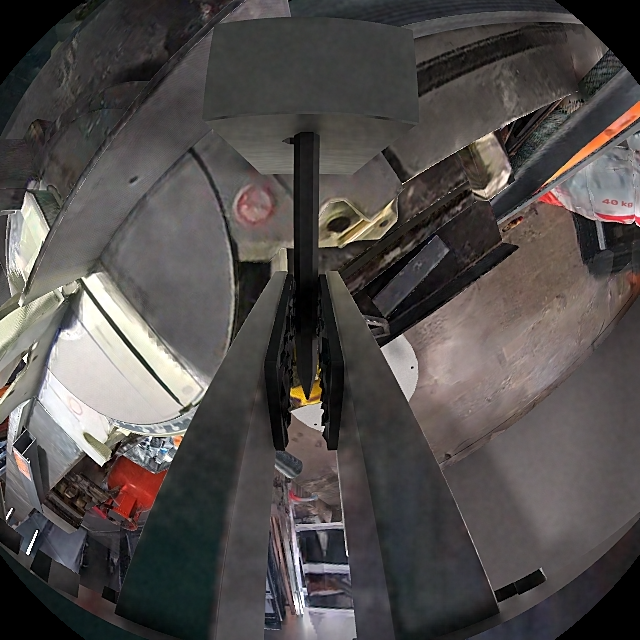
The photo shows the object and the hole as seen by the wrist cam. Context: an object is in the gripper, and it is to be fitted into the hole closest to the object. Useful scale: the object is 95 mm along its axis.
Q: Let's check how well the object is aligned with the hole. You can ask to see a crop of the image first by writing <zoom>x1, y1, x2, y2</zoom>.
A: <zoom>240, 80, 400, 240</zoom>
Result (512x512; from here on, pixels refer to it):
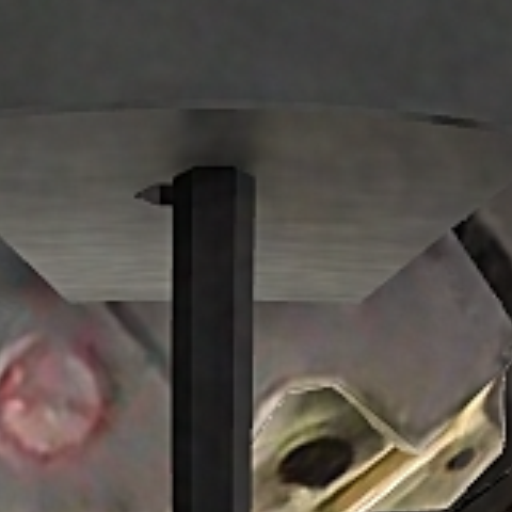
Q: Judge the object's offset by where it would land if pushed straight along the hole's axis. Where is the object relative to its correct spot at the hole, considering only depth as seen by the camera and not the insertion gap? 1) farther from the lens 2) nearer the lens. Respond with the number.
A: 2
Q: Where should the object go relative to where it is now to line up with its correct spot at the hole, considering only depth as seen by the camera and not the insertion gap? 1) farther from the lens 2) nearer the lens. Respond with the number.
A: 1
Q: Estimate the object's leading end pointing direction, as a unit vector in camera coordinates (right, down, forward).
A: [0.01, -0.92, -0.39]
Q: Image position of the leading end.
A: (214, 174)
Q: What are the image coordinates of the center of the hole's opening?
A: (180, 195)
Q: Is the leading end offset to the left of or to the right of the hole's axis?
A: Right
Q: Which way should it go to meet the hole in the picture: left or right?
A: Left
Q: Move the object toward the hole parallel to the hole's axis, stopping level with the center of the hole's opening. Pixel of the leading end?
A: (214, 171)
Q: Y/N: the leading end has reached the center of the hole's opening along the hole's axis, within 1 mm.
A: Yes
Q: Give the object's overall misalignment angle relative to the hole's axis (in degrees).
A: 1
